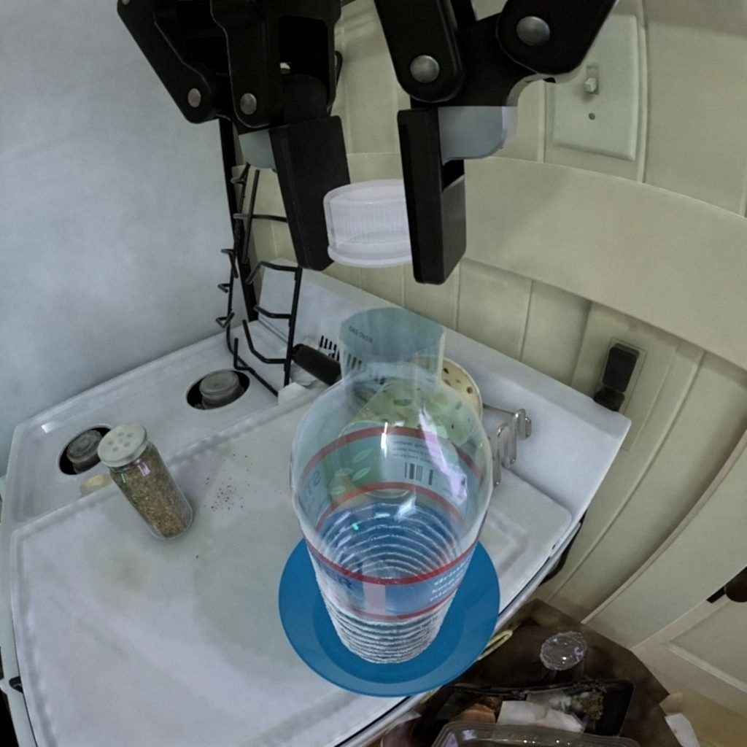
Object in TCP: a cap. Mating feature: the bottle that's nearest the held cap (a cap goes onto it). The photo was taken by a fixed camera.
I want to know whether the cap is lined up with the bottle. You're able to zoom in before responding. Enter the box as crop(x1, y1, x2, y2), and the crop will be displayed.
crop(290, 120, 530, 360)
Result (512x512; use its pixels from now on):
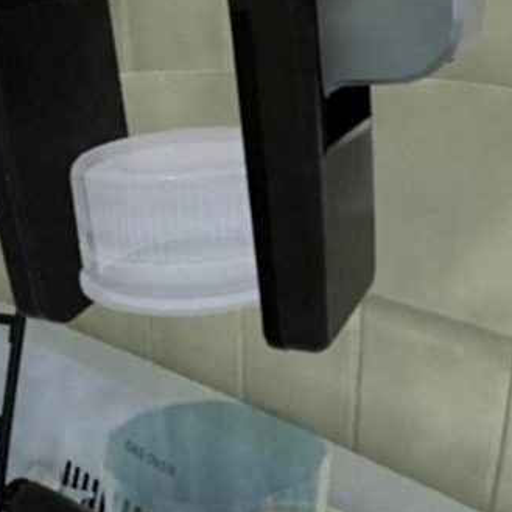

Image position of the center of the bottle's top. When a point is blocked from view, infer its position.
(214, 444)

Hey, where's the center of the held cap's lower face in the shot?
(200, 267)

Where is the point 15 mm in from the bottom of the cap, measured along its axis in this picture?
(188, 146)

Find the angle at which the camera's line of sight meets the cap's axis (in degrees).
70°

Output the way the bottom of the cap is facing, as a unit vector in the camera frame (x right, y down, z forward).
[0.10, 0.76, 0.64]

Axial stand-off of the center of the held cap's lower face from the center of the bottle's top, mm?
15.1 mm

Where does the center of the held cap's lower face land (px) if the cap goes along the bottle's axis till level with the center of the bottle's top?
(203, 384)

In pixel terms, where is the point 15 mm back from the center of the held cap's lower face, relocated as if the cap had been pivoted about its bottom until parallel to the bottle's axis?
(196, 143)

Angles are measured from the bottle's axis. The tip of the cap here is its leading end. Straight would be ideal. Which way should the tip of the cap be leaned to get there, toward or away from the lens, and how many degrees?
Toward the lens, 6°

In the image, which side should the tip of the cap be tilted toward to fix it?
Left

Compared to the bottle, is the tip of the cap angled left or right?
Right.

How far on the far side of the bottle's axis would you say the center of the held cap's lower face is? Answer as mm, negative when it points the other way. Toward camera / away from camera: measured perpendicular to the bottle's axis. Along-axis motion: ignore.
16.9

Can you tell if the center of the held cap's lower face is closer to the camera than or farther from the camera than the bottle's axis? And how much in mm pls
Farther, 16.9 mm
